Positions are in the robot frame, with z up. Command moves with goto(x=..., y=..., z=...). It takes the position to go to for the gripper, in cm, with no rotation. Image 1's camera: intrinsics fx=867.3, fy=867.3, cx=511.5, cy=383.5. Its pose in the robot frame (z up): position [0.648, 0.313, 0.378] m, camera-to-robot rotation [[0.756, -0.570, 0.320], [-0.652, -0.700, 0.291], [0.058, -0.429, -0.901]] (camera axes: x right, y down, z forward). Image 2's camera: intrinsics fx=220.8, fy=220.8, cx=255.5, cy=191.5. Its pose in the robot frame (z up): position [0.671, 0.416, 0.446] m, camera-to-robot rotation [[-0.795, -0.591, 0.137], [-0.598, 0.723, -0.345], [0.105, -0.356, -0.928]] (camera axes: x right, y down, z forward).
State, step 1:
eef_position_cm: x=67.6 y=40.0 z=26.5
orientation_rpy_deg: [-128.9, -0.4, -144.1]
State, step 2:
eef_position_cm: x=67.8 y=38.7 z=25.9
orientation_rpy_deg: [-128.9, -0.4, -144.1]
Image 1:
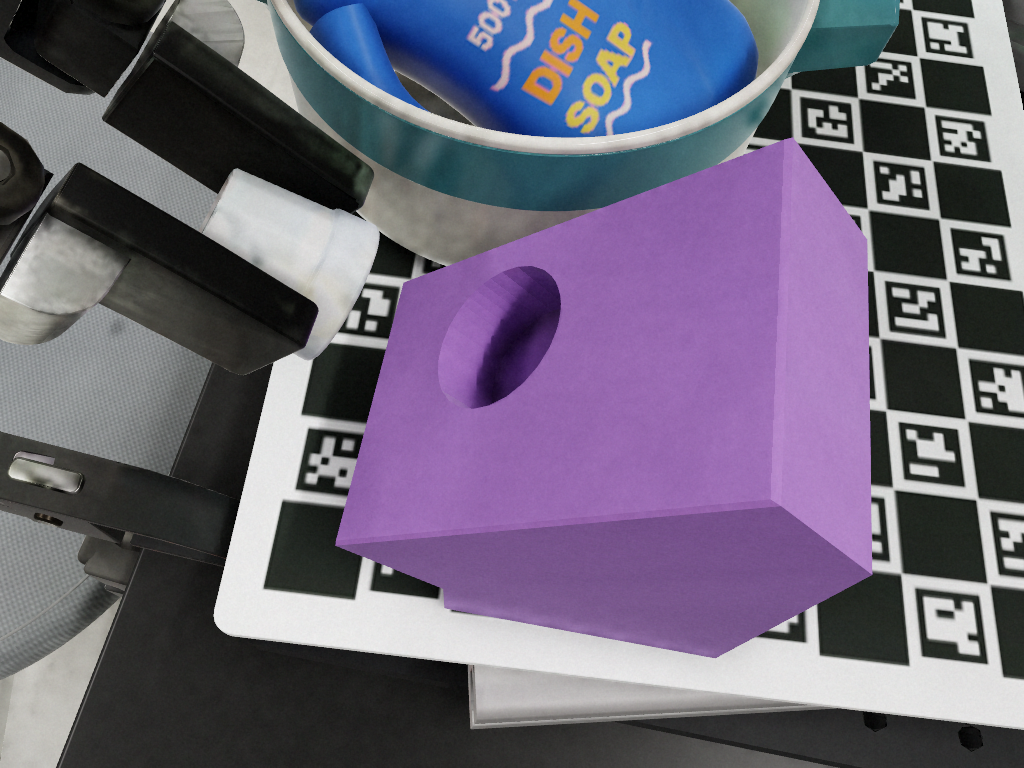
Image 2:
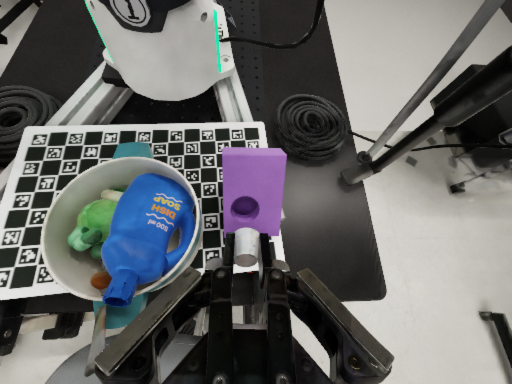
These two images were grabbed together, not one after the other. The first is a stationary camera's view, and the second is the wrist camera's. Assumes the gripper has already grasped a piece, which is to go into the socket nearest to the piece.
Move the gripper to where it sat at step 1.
goto(x=67.6, y=40.0, z=26.5)

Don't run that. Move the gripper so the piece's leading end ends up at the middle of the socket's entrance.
goto(x=69.4, y=36.7, z=25.4)
